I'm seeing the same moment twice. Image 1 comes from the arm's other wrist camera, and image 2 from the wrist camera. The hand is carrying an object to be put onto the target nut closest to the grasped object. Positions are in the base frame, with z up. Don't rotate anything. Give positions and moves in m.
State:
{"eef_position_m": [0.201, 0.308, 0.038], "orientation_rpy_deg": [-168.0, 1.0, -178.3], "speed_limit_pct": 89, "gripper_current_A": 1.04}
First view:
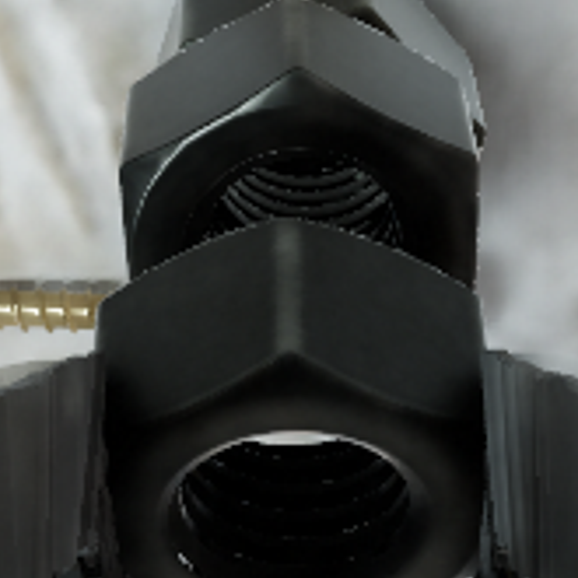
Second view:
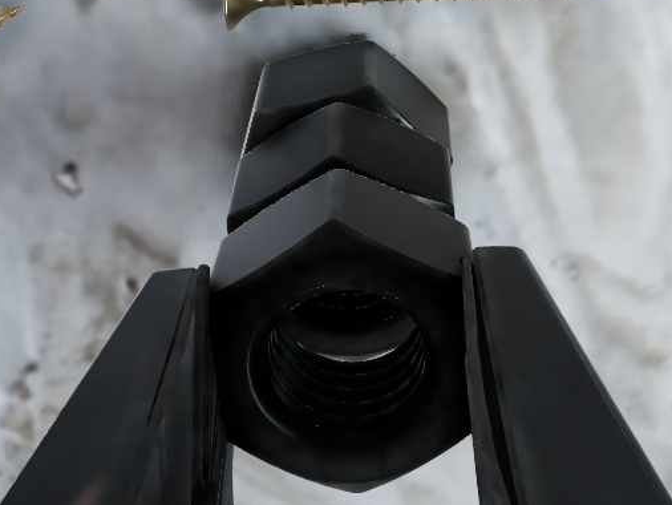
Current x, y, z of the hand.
[0.201, 0.308, 0.038]
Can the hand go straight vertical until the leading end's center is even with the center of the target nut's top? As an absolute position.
[0.201, 0.308, 0.032]
